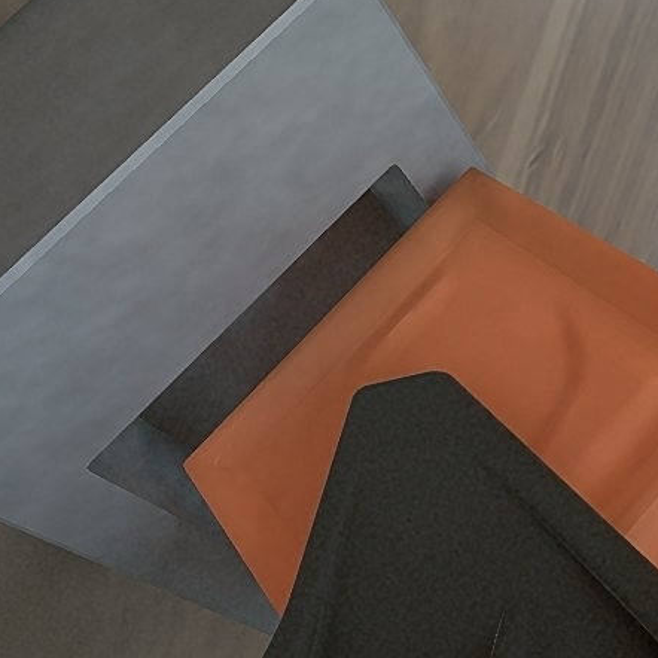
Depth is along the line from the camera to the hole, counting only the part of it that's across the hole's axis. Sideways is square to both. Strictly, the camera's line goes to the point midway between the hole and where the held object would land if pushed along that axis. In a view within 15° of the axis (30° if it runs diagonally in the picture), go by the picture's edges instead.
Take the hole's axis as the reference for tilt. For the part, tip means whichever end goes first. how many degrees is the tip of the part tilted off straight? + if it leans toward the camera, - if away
-6°
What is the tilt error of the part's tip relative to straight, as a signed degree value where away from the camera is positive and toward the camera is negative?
+6°
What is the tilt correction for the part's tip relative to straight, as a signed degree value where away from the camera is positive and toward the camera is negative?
-6°
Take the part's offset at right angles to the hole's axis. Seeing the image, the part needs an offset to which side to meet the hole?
The left
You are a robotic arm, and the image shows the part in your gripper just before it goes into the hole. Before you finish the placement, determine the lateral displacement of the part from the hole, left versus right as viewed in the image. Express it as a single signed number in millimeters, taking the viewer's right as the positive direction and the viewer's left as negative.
+8.0 mm
